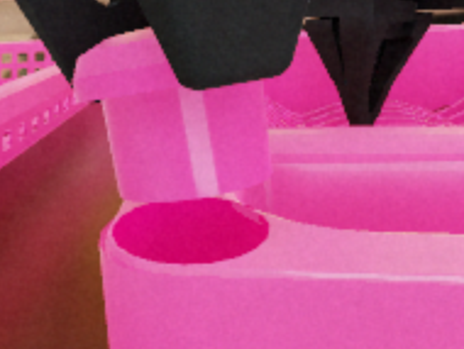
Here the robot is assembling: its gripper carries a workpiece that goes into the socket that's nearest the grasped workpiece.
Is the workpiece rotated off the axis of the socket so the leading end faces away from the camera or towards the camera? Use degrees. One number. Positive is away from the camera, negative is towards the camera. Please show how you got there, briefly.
If it were straight, the workpiece would be seen about 71° from end-on
It's seen about 79° from end-on
Its rear end leans 79 - 71 = 8° away from the camera, so its leading end points towards the camera
=> -8
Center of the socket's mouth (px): (189, 227)
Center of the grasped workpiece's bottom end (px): (194, 182)
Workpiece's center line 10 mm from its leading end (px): (184, 114)
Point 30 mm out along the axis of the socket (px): (182, 24)
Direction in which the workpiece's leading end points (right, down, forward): [0.16, 0.98, 0.14]
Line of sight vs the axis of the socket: 66°
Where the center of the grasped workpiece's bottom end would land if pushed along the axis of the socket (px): (196, 232)
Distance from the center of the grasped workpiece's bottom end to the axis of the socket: 2.1 mm
